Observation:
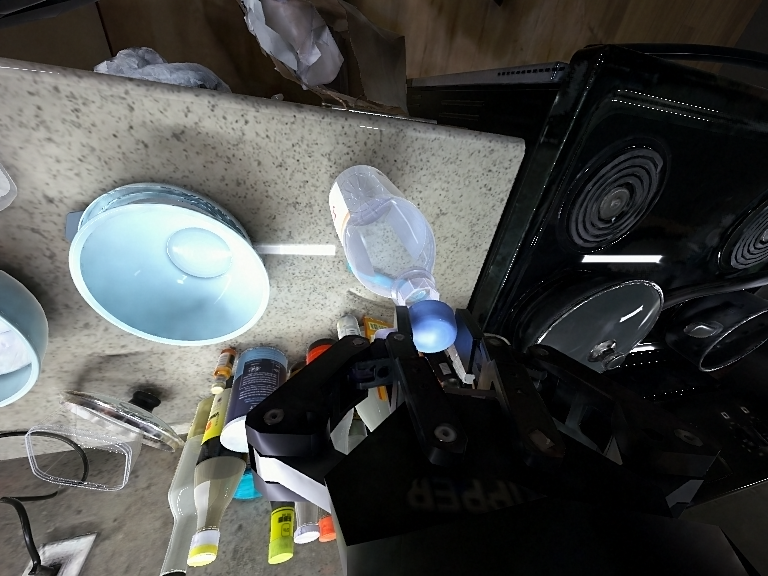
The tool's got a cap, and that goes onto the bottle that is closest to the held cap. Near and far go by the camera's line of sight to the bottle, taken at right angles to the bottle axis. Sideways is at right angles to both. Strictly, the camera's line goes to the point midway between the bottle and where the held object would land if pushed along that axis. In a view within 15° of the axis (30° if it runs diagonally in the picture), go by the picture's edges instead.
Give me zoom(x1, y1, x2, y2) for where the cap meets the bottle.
zoom(370, 270, 470, 370)
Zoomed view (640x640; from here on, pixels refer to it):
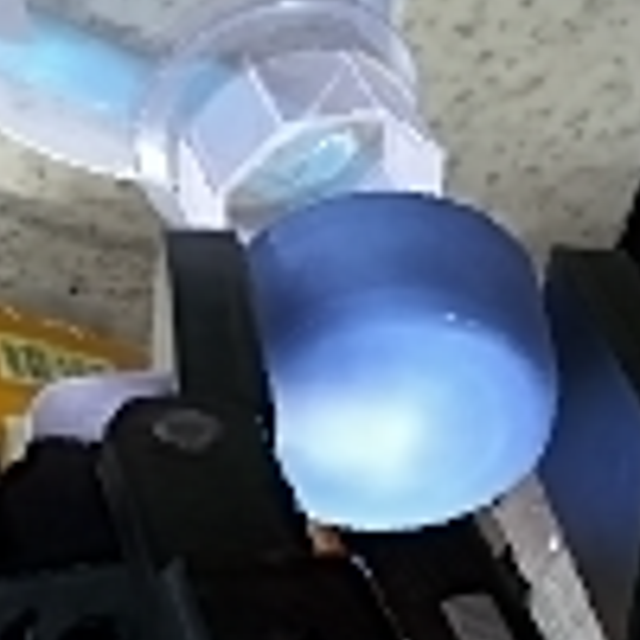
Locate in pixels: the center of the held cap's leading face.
(374, 313)
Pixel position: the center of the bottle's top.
(327, 213)
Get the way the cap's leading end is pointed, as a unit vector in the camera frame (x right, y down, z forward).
[0.02, -0.60, 0.80]
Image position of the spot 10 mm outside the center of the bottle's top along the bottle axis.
(362, 273)
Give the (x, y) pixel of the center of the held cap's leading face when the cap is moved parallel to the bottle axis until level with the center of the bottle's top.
(331, 235)
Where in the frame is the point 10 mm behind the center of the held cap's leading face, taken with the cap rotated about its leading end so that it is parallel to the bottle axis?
(413, 382)
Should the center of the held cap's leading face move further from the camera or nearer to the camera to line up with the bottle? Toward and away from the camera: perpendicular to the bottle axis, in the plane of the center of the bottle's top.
Nearer
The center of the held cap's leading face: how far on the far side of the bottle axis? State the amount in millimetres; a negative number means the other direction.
3.1
